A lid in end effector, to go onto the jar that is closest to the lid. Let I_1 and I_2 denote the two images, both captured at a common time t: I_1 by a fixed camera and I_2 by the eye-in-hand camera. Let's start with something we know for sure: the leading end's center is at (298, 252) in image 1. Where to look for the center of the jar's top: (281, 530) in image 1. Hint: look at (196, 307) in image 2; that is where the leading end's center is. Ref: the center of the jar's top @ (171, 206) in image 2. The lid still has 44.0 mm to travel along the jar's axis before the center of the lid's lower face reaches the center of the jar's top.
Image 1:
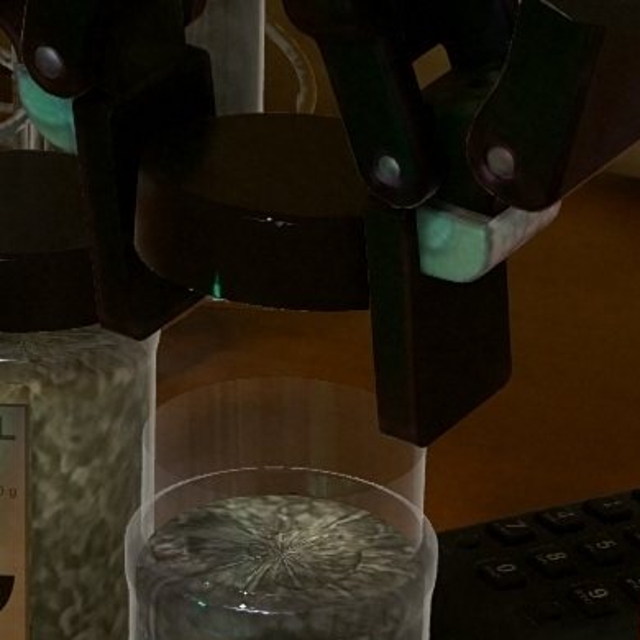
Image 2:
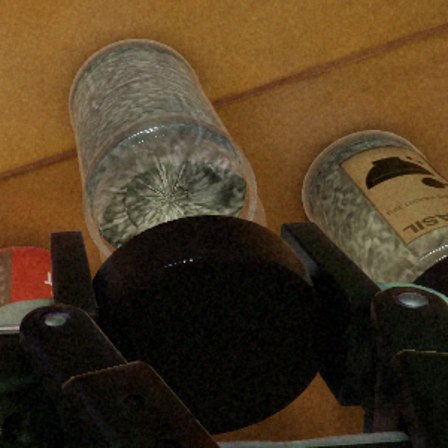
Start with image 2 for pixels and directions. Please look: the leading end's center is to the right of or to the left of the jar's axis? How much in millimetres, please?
left, 2 mm

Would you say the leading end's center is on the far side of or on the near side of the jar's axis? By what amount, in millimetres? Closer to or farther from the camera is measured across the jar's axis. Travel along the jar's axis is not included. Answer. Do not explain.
near side, 3 mm

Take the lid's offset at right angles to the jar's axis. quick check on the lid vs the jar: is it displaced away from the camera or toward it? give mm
toward the camera, 3 mm

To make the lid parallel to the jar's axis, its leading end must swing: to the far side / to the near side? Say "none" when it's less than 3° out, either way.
far side

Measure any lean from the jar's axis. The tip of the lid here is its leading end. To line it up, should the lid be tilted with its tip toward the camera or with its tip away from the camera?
Tilt it 4° with its tip away from the camera.

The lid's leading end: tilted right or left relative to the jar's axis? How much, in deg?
right, 1°
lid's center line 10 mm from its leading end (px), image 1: (303, 183)
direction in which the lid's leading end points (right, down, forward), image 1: [-0.07, 0.92, 0.39]
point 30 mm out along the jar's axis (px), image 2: (196, 274)
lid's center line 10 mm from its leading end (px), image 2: (207, 343)
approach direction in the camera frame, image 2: [-0.05, -0.41, 0.91]
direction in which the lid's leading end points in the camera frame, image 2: [-0.05, -0.47, 0.88]
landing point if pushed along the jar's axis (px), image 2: (160, 200)
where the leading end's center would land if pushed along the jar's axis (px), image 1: (290, 540)

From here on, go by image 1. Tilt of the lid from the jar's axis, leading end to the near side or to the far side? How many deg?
near side, 3°

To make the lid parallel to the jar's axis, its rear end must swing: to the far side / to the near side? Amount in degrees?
near side, 3°
